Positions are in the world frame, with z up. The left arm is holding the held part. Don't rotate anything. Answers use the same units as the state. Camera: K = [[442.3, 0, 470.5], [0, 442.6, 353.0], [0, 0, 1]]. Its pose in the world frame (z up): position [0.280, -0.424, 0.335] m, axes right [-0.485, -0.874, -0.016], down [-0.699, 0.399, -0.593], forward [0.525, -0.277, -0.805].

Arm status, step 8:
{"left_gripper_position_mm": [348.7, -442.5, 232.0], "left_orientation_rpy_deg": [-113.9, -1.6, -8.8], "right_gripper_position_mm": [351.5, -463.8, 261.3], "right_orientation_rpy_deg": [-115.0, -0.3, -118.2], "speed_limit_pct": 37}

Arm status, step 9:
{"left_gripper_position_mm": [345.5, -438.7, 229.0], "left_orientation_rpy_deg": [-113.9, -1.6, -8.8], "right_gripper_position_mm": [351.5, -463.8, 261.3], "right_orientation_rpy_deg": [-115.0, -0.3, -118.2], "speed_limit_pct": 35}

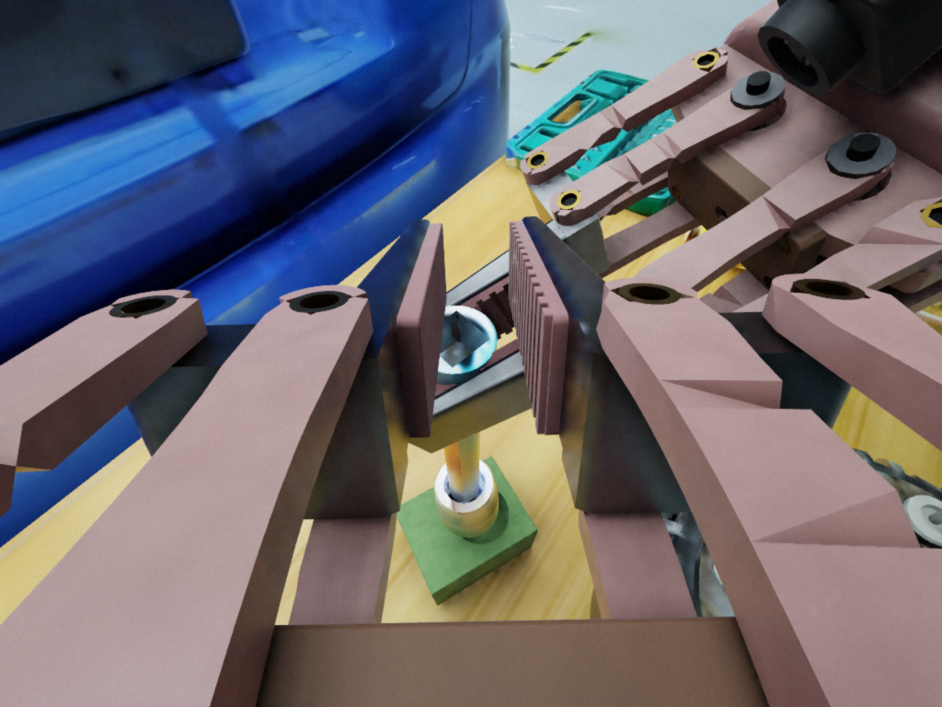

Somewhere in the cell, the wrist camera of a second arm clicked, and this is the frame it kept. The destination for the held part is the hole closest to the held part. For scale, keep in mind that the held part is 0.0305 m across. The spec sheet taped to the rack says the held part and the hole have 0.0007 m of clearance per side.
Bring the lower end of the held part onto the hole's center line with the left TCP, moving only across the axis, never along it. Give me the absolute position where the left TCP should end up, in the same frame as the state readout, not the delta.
[344.2, -444.6, 229.0]
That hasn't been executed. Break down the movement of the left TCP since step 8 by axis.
[-3.2, 3.8, -3.0]
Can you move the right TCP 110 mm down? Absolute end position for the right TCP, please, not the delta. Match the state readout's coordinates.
[351.5, -463.8, 151.3]
